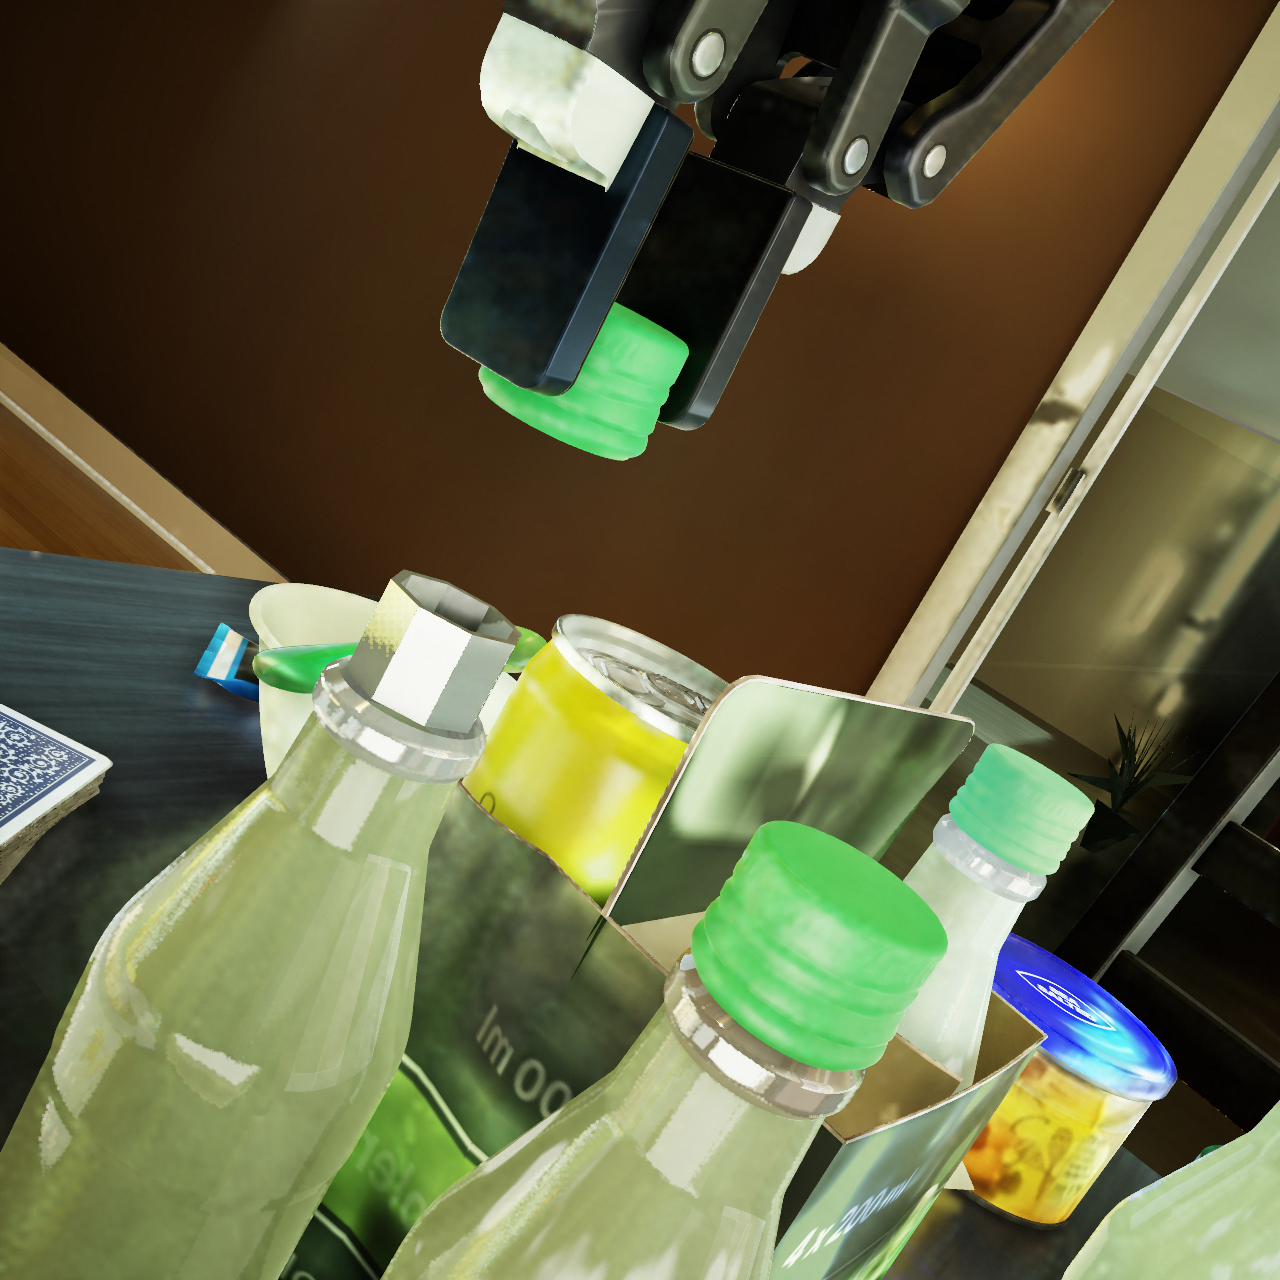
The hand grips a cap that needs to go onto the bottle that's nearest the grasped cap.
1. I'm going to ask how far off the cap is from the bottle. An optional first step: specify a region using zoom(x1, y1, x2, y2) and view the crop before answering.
zoom(280, 230, 750, 700)
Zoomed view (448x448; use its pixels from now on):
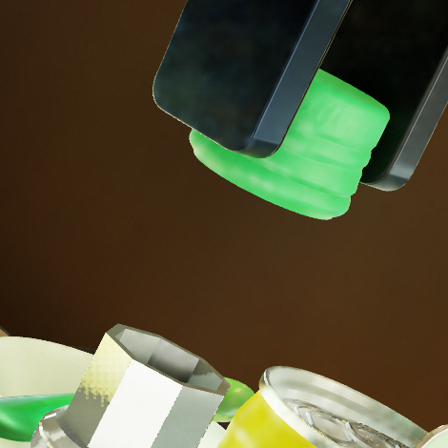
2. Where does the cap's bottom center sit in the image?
[263, 184]
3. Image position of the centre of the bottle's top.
[170, 359]
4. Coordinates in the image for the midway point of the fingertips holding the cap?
[276, 141]
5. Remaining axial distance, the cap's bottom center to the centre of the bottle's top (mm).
28.1 mm
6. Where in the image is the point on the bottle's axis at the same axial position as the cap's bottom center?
[258, 189]
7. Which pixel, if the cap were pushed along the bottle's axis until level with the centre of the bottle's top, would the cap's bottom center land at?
[180, 344]
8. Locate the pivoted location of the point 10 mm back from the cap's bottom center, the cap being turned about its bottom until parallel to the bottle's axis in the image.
[294, 124]
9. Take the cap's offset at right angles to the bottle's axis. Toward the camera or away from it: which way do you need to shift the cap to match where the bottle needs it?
Toward
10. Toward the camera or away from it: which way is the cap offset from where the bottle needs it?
Away
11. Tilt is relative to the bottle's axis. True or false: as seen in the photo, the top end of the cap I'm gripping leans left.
True
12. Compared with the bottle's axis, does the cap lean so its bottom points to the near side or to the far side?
far side
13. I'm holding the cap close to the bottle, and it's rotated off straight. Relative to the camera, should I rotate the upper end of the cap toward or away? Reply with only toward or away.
away
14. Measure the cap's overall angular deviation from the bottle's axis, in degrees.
5°
